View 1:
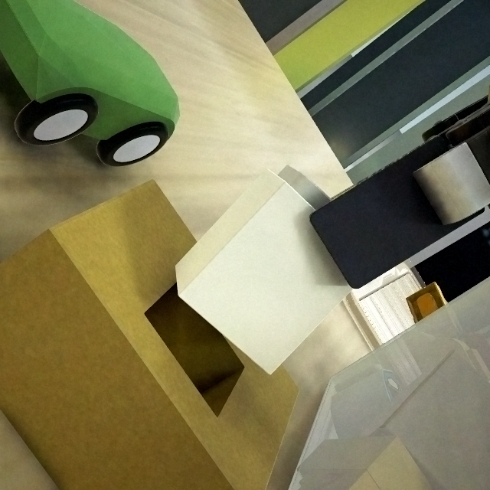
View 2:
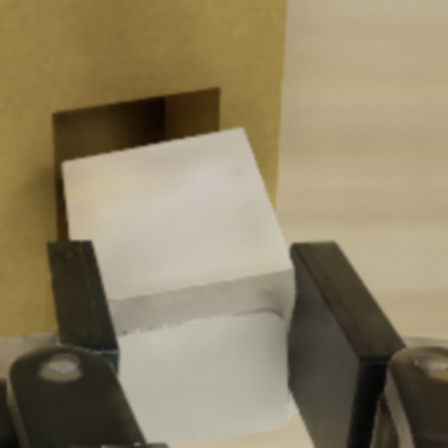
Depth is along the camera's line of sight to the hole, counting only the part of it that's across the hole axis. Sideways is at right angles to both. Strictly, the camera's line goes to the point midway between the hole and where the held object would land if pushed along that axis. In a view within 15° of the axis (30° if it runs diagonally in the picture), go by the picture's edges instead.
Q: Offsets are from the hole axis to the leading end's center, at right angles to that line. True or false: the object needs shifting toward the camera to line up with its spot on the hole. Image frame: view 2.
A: True
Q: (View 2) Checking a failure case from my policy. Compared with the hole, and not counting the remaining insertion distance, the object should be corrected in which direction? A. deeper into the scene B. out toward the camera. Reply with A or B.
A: B
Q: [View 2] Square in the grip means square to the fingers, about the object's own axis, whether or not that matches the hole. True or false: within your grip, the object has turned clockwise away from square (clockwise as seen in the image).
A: False
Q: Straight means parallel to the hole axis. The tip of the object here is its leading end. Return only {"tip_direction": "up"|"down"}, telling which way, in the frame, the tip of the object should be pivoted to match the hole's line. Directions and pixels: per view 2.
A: {"tip_direction": "down"}
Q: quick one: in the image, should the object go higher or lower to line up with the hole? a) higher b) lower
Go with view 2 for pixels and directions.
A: a
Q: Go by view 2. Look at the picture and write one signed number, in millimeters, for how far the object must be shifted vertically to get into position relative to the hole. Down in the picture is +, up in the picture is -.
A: -1 mm
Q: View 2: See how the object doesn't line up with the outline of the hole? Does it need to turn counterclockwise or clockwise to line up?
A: clockwise
